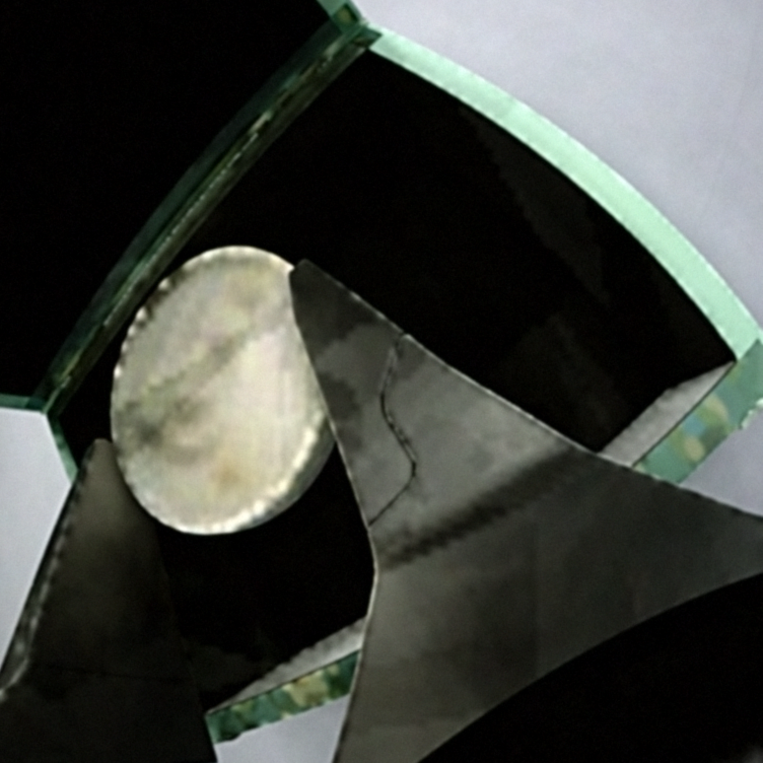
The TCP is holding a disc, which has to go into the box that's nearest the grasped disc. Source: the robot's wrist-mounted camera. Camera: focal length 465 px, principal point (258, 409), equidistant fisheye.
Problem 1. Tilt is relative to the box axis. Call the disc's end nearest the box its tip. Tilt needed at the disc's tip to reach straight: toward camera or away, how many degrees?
Away, 3°

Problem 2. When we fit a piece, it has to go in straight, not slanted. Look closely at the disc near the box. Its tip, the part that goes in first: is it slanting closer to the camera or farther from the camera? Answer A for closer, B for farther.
A

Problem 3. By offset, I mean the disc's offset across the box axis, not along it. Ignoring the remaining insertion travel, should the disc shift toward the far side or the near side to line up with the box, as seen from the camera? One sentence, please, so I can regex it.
It should shift toward the near side.

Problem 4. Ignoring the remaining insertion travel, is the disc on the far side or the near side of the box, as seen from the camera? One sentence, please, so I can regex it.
It is on the far side.

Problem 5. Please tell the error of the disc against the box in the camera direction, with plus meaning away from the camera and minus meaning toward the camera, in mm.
+9.3 mm

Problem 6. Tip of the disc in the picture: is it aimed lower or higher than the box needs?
lower

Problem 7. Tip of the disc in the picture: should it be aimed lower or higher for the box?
higher
